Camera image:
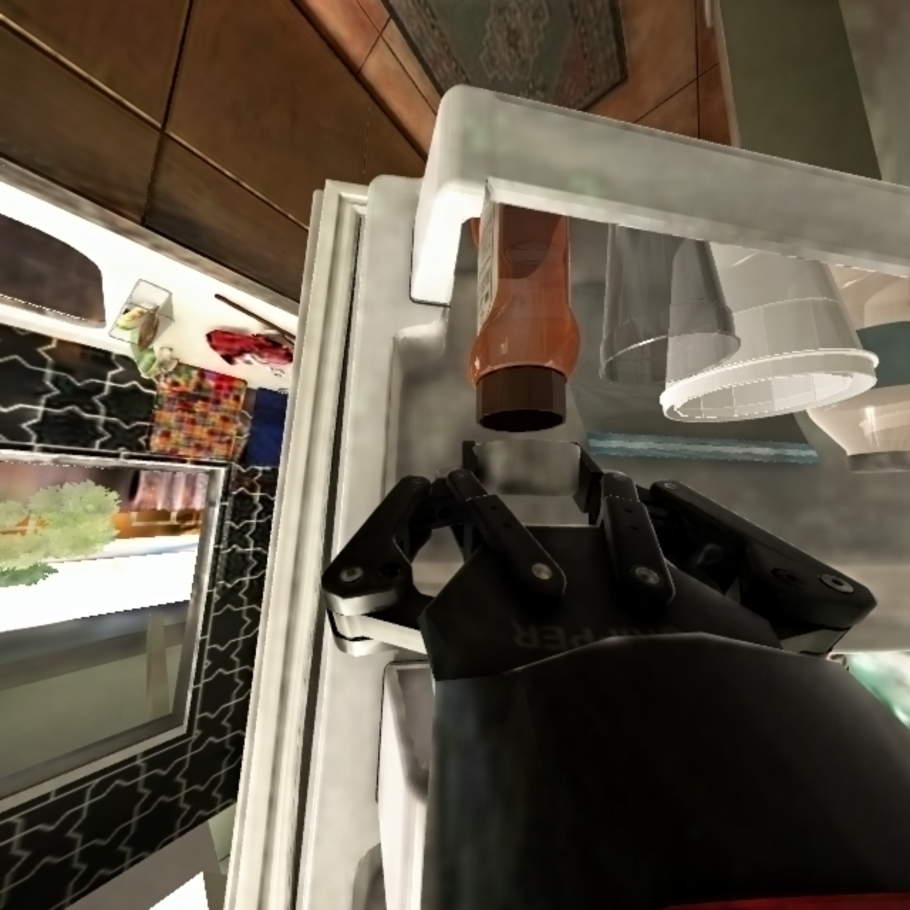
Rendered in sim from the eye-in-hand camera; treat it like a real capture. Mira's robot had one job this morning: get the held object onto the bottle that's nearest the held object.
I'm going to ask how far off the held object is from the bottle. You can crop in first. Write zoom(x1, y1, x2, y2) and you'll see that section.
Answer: zoom(460, 370, 630, 540)
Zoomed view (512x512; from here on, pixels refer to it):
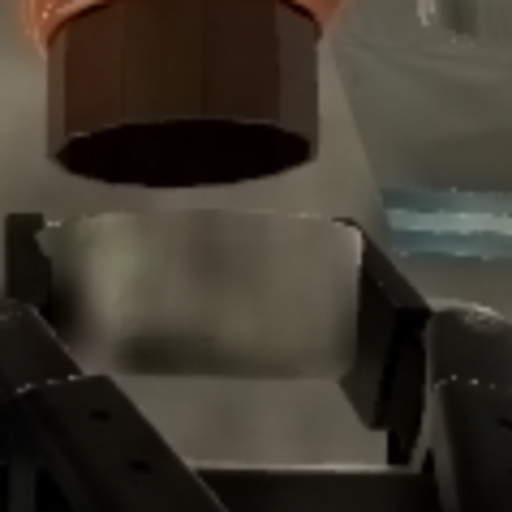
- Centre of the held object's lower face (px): (191, 238)
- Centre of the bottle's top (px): (178, 158)
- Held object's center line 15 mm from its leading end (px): (191, 323)
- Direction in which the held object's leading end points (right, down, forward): [0.04, -0.99, 0.14]
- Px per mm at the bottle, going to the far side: 1.4
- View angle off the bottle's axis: 75°

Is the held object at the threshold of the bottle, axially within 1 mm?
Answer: No
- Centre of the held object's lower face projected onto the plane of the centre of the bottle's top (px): (191, 154)

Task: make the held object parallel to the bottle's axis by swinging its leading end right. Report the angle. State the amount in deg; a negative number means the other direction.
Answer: -1

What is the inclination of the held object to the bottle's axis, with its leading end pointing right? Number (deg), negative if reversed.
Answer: 1

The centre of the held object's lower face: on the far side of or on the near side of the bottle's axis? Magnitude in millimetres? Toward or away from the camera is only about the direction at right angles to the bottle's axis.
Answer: Can't tell exactly from this view: probably between 8.0 mm to the near side and 5.0 mm to the far side. I'd look again from closer, or from another side.
